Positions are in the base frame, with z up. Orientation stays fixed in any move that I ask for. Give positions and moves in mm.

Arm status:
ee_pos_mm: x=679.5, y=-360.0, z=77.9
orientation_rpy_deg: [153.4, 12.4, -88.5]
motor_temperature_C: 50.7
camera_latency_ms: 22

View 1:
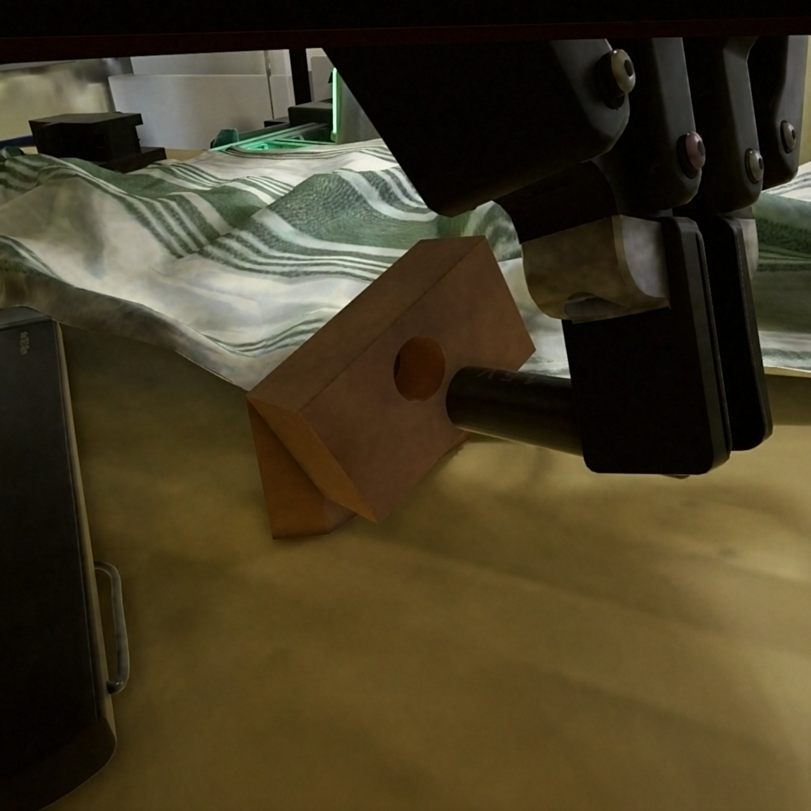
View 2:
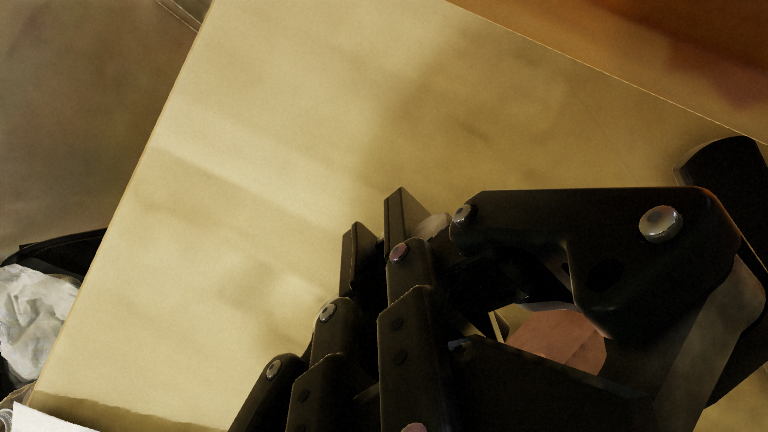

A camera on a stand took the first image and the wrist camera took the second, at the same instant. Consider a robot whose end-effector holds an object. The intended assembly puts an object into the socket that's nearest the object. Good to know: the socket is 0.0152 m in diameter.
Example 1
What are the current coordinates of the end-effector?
x=679.5, y=-360.0, z=77.9
